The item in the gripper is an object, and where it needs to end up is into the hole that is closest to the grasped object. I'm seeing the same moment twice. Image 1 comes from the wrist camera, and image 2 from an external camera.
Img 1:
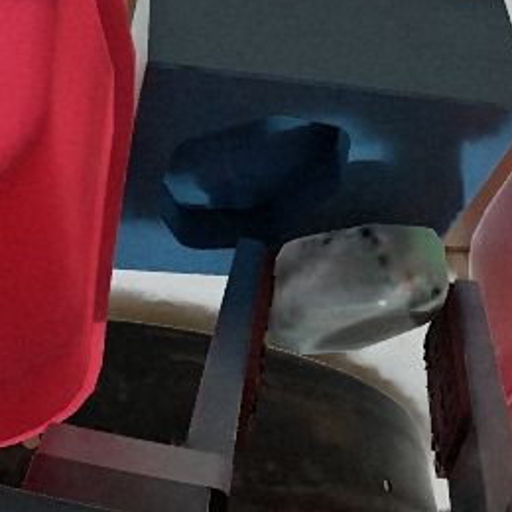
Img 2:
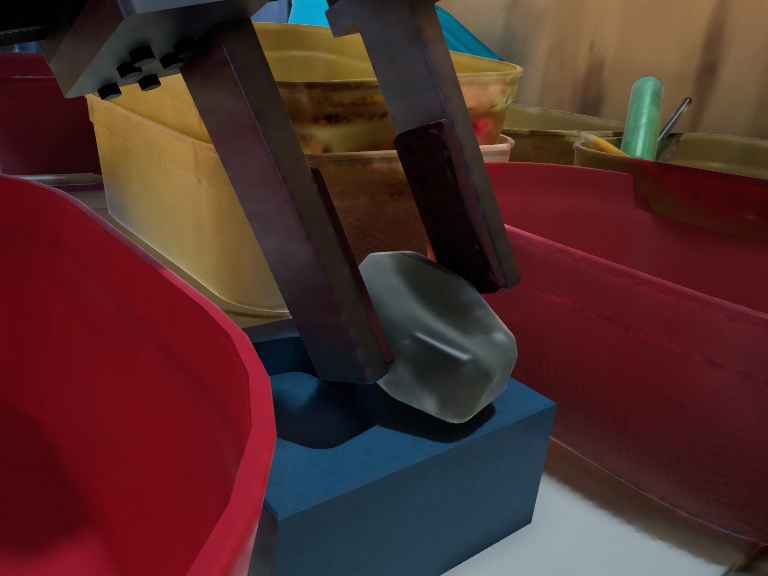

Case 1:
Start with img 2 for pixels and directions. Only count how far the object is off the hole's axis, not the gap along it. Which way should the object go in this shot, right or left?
It should go left.
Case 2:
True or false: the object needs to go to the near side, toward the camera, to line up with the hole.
True
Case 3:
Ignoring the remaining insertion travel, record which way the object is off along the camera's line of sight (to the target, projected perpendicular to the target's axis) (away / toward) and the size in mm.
Away, 5.1 mm
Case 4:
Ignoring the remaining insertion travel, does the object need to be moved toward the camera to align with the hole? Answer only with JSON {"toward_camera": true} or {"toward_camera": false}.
{"toward_camera": true}
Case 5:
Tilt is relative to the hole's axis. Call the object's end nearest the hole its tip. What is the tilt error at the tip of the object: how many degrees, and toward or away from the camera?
8° away from the camera
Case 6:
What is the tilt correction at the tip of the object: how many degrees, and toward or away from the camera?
8° toward the camera
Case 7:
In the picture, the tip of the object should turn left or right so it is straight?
right
